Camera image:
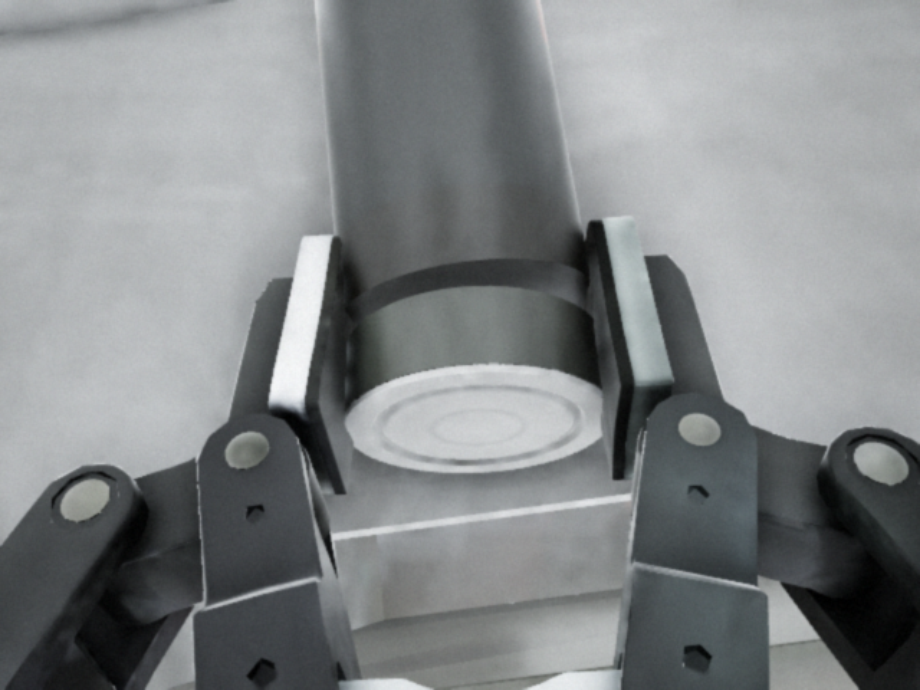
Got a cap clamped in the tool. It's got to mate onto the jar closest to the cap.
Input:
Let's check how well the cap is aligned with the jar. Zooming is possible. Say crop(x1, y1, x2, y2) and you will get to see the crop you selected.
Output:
crop(250, 80, 730, 560)
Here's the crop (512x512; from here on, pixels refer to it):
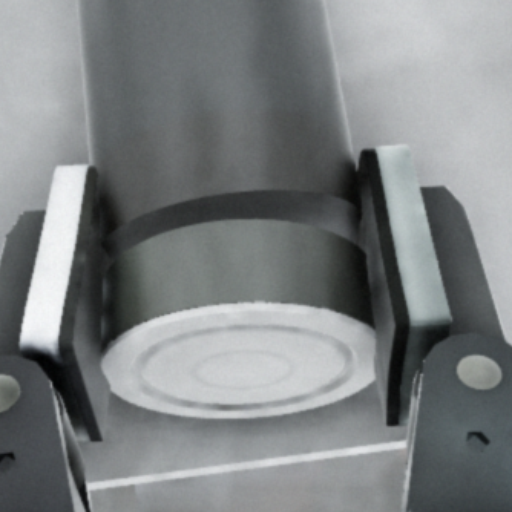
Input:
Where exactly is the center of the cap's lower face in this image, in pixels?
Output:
(239, 291)
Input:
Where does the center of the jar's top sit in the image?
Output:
(232, 245)
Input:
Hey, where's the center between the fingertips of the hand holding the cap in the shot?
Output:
(234, 189)
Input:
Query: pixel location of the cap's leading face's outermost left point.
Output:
(104, 301)
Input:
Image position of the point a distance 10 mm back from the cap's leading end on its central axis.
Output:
(242, 353)
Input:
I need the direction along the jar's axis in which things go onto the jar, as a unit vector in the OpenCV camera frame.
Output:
[-0.13, -0.95, 0.29]
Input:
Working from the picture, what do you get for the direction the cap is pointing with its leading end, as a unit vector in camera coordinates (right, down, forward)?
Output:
[-0.04, -0.88, 0.46]
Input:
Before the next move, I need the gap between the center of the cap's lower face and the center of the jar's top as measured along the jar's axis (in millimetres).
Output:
7 mm
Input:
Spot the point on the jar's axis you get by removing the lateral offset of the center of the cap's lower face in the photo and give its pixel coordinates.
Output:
(238, 290)
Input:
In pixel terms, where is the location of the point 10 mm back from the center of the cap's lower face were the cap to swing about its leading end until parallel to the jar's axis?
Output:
(248, 356)
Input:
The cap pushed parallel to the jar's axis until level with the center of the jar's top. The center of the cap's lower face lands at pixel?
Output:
(232, 246)
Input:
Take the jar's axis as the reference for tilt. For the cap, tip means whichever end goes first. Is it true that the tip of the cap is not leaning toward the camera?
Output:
Yes
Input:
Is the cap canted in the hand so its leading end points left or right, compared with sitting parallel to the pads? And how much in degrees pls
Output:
Left, 0.6 degrees
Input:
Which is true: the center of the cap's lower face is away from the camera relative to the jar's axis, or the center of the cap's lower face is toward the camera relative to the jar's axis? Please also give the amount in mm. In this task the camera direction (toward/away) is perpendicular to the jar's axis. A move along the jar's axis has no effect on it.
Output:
Away, 1 mm
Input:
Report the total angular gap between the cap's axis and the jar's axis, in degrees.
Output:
11.8 degrees
